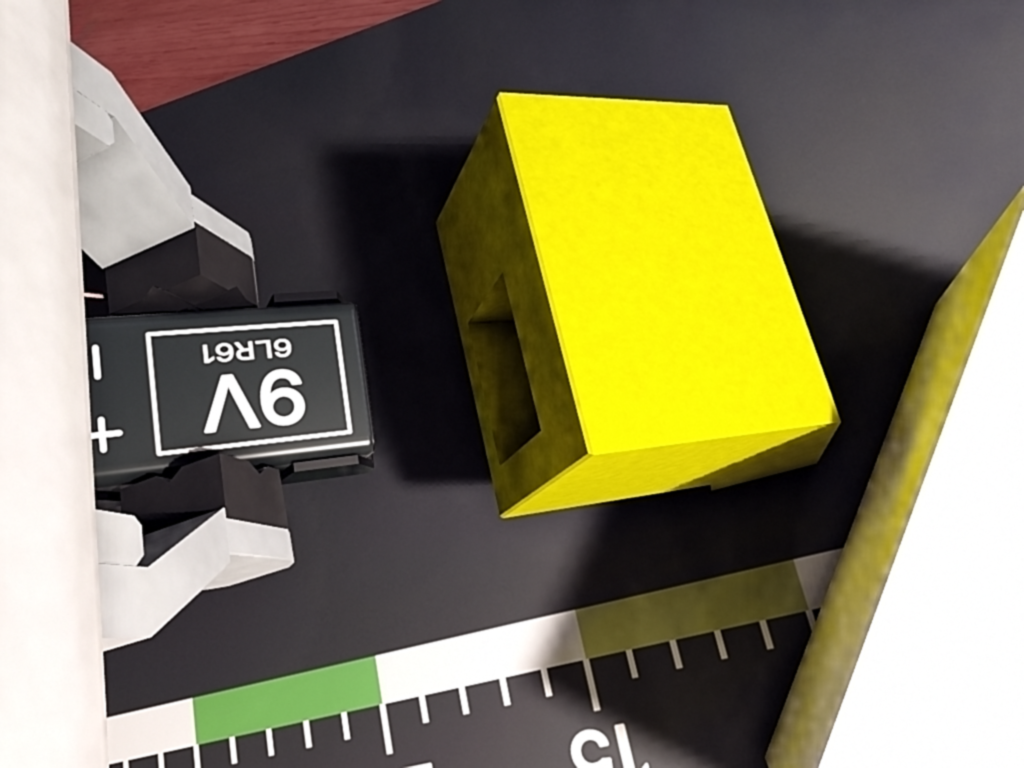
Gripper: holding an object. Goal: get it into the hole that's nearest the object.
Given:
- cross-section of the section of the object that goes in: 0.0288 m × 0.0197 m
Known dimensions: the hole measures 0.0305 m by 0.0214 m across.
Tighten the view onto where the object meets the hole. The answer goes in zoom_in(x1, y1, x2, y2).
zoom_in(30, 0, 630, 600)
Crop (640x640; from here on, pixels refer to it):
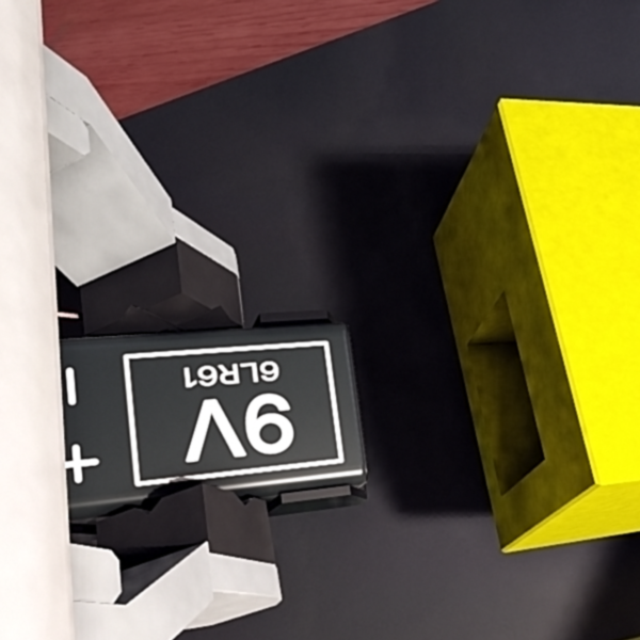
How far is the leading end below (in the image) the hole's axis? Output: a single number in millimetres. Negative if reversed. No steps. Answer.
0.4
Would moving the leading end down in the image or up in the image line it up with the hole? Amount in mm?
Up, 0.4 mm
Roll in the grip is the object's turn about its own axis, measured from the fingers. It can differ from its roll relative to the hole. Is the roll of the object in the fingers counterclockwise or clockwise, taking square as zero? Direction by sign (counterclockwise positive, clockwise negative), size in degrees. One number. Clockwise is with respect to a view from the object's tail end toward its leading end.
-11
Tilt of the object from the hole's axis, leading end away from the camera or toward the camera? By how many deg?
Toward, 3°
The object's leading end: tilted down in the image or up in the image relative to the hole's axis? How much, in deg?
Up, 1°
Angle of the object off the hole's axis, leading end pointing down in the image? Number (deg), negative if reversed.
-1
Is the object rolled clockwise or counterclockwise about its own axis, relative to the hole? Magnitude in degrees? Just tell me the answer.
Clockwise, 9°
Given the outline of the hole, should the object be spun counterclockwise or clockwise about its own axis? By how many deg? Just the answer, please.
Counterclockwise, 9°
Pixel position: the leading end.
[357, 411]
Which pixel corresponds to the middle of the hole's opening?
[502, 396]
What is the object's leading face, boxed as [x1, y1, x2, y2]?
[338, 323, 377, 504]
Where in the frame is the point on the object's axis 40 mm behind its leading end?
[89, 437]
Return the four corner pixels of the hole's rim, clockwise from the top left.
[504, 290], [545, 459], [501, 497], [467, 344]
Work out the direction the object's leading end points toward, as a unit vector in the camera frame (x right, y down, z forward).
[0.93, -0.09, 0.35]
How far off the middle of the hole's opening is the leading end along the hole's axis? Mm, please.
26.0 mm
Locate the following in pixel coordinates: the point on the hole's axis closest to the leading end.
[357, 409]
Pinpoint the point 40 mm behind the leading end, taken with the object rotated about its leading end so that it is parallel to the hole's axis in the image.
[88, 434]
